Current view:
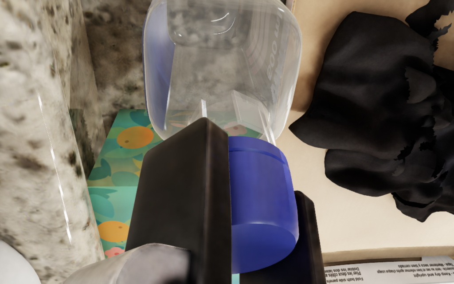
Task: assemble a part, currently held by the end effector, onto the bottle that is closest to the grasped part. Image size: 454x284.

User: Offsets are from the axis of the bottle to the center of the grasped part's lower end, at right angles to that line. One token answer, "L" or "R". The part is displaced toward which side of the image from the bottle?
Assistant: L
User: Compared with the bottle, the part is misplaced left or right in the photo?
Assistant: Left
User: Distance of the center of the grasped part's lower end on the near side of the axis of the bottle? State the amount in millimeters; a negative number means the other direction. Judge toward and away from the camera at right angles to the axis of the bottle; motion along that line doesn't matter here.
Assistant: -0.4
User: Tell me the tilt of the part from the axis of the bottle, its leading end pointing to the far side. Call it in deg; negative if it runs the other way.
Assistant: -11.3
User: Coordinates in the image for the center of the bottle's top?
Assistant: [234, 159]
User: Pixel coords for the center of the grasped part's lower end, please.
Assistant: [228, 174]
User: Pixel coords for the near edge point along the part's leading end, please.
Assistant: [220, 133]
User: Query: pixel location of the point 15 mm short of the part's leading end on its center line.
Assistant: [236, 225]
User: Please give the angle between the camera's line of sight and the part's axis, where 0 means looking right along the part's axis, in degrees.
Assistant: 53.1 degrees
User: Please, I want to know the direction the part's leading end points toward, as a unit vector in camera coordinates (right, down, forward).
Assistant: [-0.12, -0.73, 0.68]
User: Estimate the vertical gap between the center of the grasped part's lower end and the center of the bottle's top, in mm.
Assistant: 5.3 mm
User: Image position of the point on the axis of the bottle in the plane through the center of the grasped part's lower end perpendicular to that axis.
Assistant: [236, 171]
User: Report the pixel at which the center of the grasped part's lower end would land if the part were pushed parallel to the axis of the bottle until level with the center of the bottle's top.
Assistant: [226, 161]
